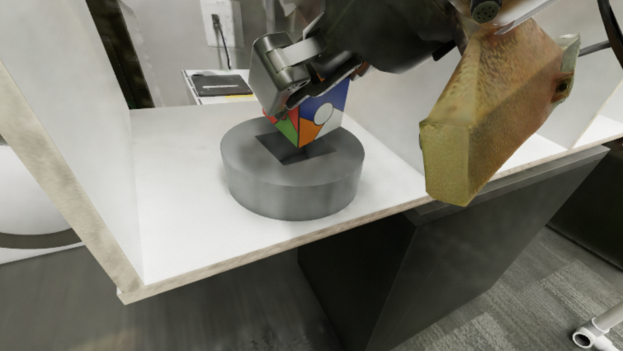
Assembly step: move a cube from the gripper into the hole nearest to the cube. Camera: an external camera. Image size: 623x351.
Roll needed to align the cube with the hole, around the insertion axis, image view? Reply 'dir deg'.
cw 8
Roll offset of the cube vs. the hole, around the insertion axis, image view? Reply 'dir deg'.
ccw 8
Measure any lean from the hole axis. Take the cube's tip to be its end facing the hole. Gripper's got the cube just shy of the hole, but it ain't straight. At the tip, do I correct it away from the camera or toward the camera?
Toward
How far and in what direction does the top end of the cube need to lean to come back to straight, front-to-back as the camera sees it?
17° away from the camera
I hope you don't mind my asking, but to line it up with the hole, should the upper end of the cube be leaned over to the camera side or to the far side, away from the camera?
Far side
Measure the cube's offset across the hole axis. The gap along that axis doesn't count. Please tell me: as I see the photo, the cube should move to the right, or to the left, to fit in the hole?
To the left
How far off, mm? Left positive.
-6.2 mm
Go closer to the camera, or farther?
Closer.
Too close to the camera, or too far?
Too far.
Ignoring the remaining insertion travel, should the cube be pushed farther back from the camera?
No.
